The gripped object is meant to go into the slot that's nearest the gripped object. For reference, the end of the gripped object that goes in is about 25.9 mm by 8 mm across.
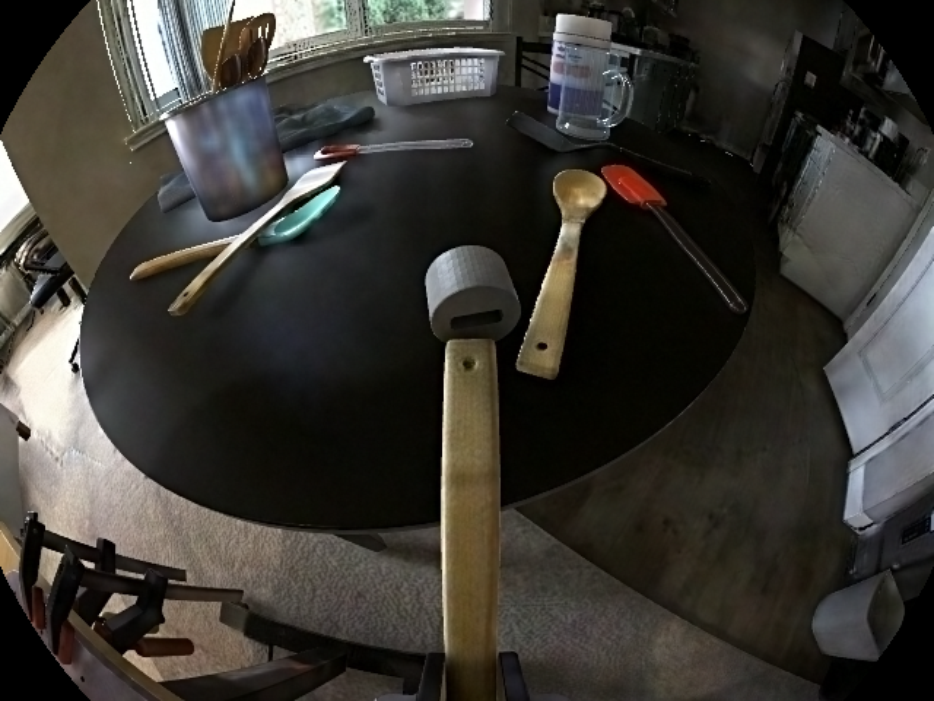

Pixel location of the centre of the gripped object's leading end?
(470, 342)

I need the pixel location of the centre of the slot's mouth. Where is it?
(476, 319)

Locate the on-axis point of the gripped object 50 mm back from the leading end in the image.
(469, 430)

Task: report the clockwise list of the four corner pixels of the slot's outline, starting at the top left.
(448, 317), (503, 308), (503, 321), (451, 330)

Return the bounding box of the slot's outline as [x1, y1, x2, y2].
[448, 308, 503, 330]

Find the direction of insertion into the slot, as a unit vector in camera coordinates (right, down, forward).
[-0.16, -0.79, 0.60]

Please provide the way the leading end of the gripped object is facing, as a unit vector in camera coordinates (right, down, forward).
[0.01, -0.80, 0.61]

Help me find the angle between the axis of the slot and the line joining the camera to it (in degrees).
49°

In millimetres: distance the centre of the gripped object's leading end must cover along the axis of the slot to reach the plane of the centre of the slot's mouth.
7 mm

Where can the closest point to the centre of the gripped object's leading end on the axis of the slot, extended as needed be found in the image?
(479, 329)

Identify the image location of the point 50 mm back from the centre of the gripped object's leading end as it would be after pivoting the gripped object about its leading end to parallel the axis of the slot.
(489, 429)

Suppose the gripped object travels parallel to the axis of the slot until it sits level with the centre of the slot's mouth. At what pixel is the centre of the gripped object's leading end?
(468, 332)

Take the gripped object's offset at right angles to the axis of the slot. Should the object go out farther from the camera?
No

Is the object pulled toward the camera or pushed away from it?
pushed

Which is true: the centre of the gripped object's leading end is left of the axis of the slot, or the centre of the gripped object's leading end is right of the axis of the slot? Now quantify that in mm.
Left, 6 mm

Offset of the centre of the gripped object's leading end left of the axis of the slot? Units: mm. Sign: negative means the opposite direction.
6

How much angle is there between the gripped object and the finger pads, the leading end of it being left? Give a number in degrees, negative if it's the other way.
0

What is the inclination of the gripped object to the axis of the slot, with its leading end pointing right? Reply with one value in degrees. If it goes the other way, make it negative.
10

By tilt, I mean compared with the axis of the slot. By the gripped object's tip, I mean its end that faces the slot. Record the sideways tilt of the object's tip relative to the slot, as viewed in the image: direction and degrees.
Right, 10°

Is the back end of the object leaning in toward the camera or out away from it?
toward

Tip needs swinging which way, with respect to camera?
Toward the camera.
